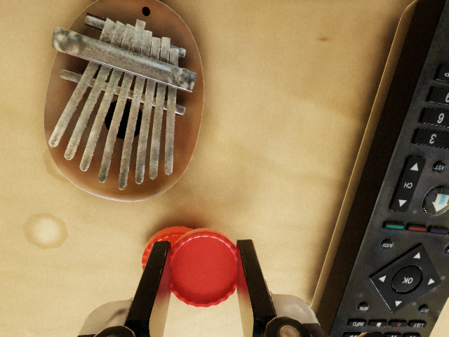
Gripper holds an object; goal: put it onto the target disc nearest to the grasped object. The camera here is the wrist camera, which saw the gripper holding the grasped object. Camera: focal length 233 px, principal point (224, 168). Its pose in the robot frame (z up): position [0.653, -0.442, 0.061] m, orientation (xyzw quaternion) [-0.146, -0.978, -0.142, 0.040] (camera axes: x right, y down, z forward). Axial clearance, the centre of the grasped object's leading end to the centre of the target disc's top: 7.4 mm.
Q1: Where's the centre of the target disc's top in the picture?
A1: (176, 262)
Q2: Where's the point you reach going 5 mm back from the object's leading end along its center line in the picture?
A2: (204, 269)
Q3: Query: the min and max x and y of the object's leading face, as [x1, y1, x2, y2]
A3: [167, 227, 240, 299]
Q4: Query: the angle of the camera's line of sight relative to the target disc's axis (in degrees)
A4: 37 degrees
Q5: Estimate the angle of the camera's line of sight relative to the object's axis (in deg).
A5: 24 degrees
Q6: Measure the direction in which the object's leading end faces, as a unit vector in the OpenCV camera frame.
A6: [-0.07, -0.04, 1.00]
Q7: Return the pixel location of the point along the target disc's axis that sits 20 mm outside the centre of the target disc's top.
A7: (172, 297)
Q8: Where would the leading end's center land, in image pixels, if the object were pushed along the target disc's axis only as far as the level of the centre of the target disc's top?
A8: (203, 253)
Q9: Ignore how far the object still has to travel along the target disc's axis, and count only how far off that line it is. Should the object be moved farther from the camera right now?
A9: Yes
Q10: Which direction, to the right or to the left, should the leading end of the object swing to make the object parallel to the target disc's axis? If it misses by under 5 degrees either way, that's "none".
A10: none
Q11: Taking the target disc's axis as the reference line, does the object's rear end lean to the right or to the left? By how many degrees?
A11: left, 4 degrees
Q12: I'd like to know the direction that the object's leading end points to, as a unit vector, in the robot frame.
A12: [0.02, 0.24, -0.97]
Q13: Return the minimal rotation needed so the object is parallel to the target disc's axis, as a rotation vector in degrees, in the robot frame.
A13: [-14, 1, 0]
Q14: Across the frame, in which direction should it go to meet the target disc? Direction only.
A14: left
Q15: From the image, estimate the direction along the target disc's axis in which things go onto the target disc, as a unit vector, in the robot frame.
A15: [0.00, 0.00, -1.00]
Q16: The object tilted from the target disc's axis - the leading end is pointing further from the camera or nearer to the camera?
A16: further
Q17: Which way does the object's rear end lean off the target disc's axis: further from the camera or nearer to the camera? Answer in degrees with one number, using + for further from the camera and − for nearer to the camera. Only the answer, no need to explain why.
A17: -13
